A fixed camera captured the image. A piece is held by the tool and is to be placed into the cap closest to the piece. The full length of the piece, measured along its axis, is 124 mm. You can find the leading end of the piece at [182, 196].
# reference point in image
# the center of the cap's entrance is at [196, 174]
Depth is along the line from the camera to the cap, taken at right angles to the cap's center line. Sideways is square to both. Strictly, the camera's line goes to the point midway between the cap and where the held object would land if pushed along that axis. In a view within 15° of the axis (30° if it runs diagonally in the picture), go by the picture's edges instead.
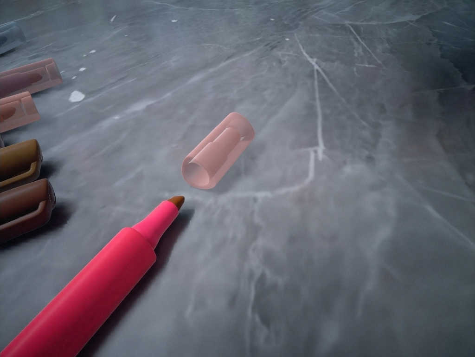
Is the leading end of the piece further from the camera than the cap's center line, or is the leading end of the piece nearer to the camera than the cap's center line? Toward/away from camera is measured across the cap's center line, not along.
Further
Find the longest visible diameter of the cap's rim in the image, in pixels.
28 px
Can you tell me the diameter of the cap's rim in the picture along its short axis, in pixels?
17 px
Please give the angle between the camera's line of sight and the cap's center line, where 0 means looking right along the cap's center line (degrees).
52°
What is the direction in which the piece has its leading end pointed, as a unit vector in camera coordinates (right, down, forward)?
[0.47, -0.58, 0.66]
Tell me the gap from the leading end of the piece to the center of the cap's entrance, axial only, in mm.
10.8 mm
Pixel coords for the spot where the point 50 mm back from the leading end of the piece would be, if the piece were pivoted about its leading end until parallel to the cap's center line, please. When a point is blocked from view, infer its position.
[88, 301]
